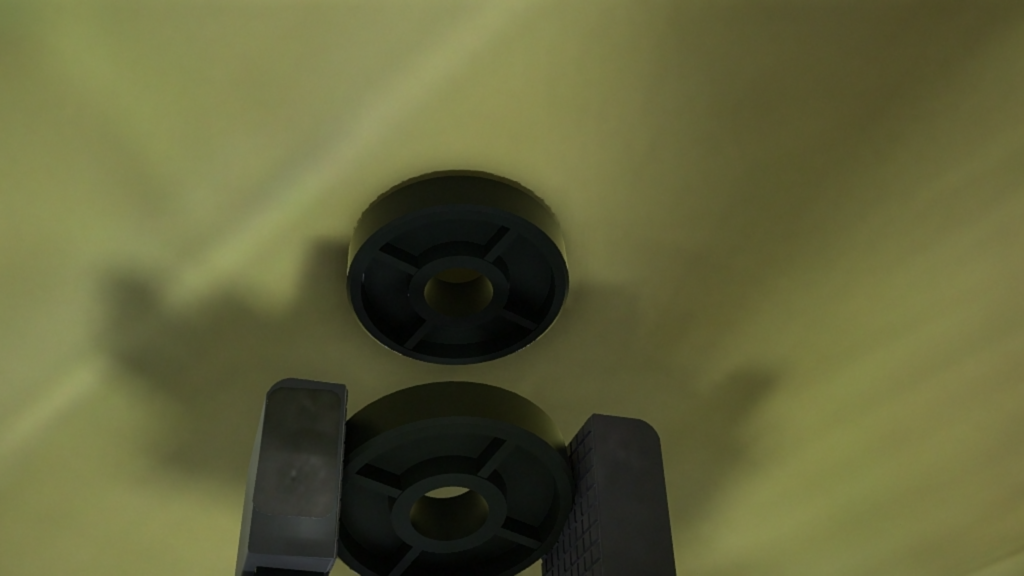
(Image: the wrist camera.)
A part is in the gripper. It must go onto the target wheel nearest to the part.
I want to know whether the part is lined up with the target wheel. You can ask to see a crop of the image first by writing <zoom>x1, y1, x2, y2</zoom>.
<zoom>160, 0, 670, 510</zoom>
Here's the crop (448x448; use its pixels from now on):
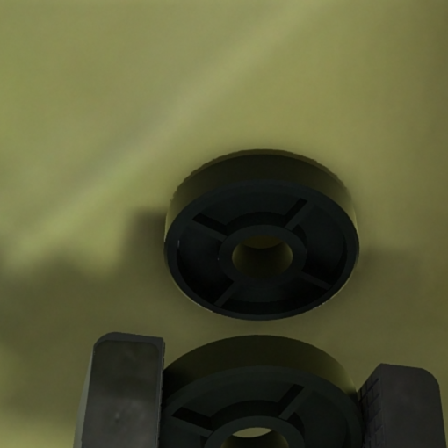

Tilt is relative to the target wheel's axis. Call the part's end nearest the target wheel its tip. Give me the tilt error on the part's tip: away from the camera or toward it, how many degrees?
Away from the camera, 7.5°

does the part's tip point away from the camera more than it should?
yes

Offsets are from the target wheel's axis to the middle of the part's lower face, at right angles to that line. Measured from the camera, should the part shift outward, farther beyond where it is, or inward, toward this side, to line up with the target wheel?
Inward

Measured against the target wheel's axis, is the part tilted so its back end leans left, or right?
right

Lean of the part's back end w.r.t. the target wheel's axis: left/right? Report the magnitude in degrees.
right, 3.5°
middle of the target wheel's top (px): (262, 257)
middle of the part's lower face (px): (250, 414)
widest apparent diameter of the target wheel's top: 196 px
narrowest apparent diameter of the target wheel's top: 140 px
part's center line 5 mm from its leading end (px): (253, 444)
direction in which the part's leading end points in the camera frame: [-0.12, -0.59, 0.80]
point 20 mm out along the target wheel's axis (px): (266, 371)
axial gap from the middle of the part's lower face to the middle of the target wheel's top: 2.2 cm
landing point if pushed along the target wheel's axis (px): (247, 286)
